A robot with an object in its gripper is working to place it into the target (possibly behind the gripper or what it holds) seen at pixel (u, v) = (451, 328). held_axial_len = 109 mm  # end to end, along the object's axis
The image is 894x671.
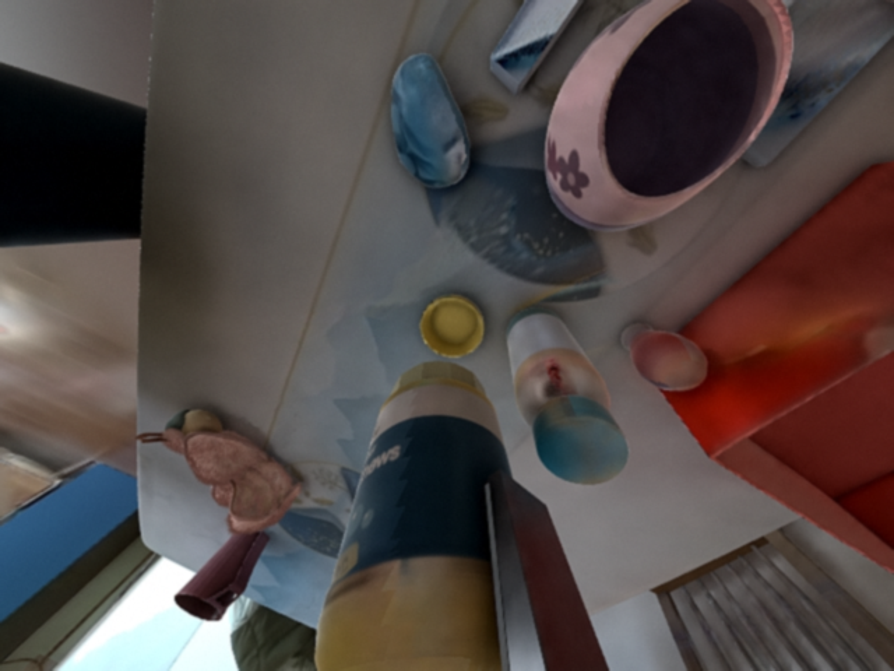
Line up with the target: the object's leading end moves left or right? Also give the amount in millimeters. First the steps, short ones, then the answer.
Leading end at (438, 398), target at (451, 328)
Gap along the axis ≈ 107.0 mm
Pushed straight in, it lands at (457, 329)
Its miss has a component of 5.8 px right
Scale that way ≈ 1.06 px/mm
Offset = 5.8 / 1.06 = 5.5 mm
Final answer: 5.5 mm left
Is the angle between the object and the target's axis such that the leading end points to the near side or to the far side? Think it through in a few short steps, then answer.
Leading end at (438, 398)
50 mm back along its center line: (437, 478)
If it were straight, that would be at (418, 471)
The difference has a component of 3.0 px to the far side
At about 1.65 px/mm, that's 3.0 / 1.65 = 1.8 mm
Its rear end leans asin(1.8 / 50) = 2° that way, so its leading end points to the near side
Final answer: Near side
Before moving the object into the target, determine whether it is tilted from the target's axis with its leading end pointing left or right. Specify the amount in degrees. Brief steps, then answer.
Leading end at (438, 398)
50 mm back along its center line: (437, 478)
If it were straight, that would be at (418, 471)
The difference has a component of 20.5 px right
At about 2.38 px/mm, that's 20.5 / 2.38 = 8.6 mm
Its rear end leans asin(8.6 / 50) = 10° that way, so its leading end points left
Final answer: 10 degrees left
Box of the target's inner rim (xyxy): [422, 300, 480, 355]
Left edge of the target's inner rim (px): (422, 320)
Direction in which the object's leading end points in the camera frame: [-0.02, -0.47, 0.88]
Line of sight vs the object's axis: 41 degrees
